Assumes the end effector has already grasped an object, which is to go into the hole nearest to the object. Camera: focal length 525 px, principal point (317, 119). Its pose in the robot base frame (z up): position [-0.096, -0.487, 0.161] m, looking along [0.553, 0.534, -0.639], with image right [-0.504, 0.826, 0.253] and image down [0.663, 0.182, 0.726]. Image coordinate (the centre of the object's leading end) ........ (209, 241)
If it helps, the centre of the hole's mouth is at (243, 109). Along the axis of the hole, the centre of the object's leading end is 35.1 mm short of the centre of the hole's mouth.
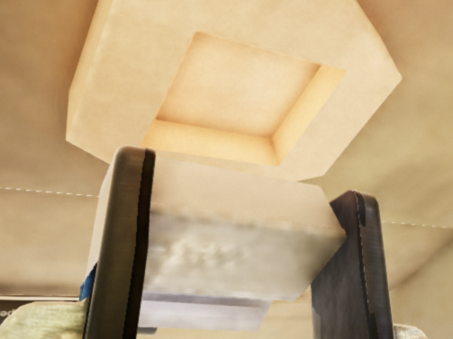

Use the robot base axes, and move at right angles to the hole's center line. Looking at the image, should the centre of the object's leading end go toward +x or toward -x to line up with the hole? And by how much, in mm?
13 mm -x
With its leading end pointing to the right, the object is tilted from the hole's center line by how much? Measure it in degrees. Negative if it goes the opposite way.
-3.2
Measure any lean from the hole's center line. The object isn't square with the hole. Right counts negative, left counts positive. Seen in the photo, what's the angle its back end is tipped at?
-3.2°
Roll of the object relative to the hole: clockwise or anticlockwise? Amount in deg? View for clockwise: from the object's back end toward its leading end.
1.2° anticlockwise
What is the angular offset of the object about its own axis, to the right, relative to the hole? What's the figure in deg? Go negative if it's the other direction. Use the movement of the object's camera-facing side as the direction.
-1.2
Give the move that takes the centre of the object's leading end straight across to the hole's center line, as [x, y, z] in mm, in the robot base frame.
[-12.7, 9.5, 0.0]
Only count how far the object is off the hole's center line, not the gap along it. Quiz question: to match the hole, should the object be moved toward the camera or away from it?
Toward it
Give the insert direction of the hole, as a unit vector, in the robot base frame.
[0.00, 0.00, -1.00]
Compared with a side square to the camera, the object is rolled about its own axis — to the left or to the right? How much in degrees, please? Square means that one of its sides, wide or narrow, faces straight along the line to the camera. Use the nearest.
26.2° right
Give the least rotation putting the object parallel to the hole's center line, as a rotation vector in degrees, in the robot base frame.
[-6, 17, 0]
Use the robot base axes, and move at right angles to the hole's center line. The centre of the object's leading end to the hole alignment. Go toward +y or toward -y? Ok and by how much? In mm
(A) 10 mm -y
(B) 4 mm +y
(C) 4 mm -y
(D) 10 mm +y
D
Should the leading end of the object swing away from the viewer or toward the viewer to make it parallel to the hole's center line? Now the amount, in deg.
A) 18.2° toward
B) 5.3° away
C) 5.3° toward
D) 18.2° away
A
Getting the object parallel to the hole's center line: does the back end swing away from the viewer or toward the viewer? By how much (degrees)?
18.2° away
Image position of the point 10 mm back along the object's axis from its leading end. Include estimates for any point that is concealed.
(214, 271)
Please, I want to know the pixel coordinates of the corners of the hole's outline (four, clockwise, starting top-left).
(195, 29), (347, 70), (278, 166), (140, 147)
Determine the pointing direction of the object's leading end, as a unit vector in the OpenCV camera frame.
[-0.30, -0.47, 0.83]
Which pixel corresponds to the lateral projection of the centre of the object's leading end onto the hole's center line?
(267, 215)
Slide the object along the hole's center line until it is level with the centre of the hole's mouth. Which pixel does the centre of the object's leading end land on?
(194, 132)
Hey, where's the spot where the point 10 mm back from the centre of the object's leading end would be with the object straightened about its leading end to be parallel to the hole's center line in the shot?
(214, 279)
